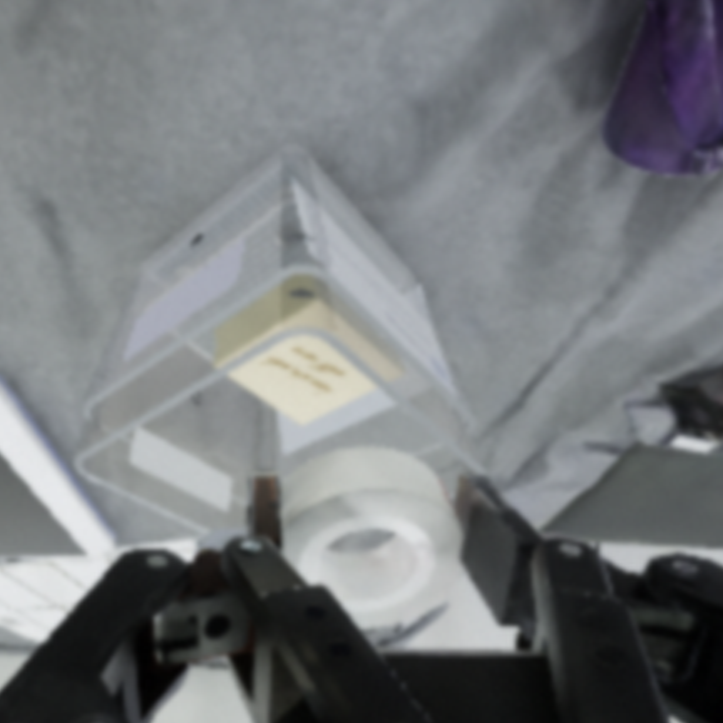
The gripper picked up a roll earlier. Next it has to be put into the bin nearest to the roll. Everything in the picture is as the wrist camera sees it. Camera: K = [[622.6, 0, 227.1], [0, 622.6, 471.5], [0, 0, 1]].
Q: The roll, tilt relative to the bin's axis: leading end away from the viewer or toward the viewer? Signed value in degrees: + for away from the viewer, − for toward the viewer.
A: 22
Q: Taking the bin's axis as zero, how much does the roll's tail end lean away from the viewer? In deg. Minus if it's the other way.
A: -22
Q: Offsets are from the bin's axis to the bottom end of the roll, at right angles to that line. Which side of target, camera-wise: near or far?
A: Near.
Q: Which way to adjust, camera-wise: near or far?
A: Far.
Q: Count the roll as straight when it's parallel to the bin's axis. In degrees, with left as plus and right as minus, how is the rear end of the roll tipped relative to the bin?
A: -4°
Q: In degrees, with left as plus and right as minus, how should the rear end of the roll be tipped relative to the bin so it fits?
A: +4°
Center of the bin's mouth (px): (279, 474)
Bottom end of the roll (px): (356, 519)
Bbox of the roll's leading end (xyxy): [266, 446, 447, 581]
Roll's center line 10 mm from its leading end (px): (361, 543)
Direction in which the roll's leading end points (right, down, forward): [0.01, -0.60, 0.80]
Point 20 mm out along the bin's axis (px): (280, 530)
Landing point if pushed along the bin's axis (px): (351, 465)
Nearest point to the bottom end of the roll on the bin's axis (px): (280, 527)
